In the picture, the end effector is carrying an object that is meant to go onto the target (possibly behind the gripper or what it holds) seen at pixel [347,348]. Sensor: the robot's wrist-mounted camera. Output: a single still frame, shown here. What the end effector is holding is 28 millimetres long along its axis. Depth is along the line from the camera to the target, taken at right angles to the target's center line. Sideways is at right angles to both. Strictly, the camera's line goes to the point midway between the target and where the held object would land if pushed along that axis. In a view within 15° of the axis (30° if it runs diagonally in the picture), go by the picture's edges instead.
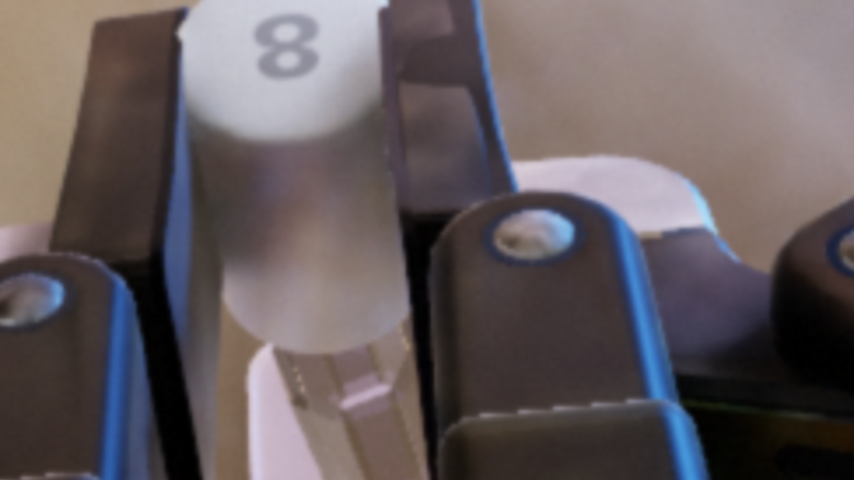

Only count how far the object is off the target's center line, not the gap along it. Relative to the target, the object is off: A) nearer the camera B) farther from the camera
B
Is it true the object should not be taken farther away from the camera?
Yes
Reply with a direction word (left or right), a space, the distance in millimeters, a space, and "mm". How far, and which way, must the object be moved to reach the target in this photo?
left 1 mm
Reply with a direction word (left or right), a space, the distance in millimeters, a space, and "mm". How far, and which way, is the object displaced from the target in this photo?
right 1 mm
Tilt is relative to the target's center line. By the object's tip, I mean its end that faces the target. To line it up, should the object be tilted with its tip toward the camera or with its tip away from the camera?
Tilt it 10° with its tip away from the camera.
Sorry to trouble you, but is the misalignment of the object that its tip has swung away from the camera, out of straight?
No
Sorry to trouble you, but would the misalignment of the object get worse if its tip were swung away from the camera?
No
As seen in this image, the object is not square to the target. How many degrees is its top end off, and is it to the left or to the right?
6 degrees, to the right
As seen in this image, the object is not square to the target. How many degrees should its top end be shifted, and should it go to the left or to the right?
6 degrees, to the left
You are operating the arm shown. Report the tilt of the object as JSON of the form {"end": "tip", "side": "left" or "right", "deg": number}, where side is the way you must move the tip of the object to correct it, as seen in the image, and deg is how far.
{"end": "tip", "side": "right", "deg": 6}
